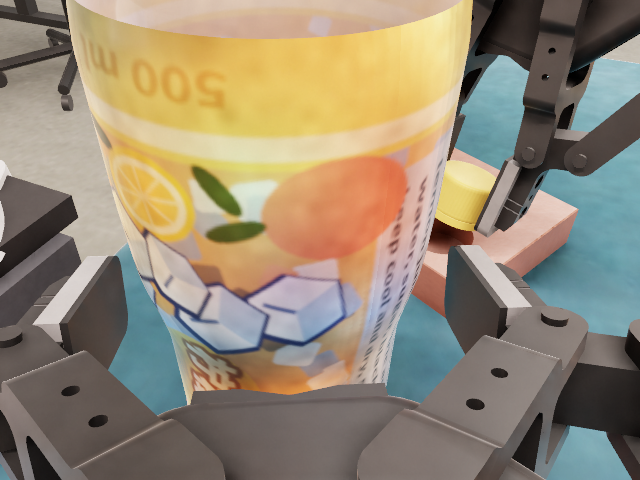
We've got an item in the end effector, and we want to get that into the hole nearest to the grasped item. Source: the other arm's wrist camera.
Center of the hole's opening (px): (441, 233)
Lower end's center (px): (455, 212)
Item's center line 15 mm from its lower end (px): (467, 185)
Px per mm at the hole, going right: 2.1
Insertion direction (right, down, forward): [-0.02, 0.77, 0.64]
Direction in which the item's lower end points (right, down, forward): [-0.27, 0.81, 0.52]
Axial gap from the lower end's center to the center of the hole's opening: 15.6 mm
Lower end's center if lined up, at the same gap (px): (445, 207)
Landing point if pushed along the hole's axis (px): (449, 238)
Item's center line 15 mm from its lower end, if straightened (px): (460, 186)
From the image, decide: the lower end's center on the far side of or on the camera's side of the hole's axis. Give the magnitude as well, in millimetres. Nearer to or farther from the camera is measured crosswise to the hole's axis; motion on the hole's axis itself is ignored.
2.5 mm to the camera's side
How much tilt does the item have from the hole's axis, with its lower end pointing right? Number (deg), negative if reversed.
-12
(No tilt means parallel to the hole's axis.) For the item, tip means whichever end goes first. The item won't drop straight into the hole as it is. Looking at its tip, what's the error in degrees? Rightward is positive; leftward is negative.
-12°
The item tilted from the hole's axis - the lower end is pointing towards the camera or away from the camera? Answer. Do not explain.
Towards
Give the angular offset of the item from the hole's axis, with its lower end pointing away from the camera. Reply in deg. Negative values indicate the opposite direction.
-10
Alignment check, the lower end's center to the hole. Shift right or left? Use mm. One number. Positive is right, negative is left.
-4.6
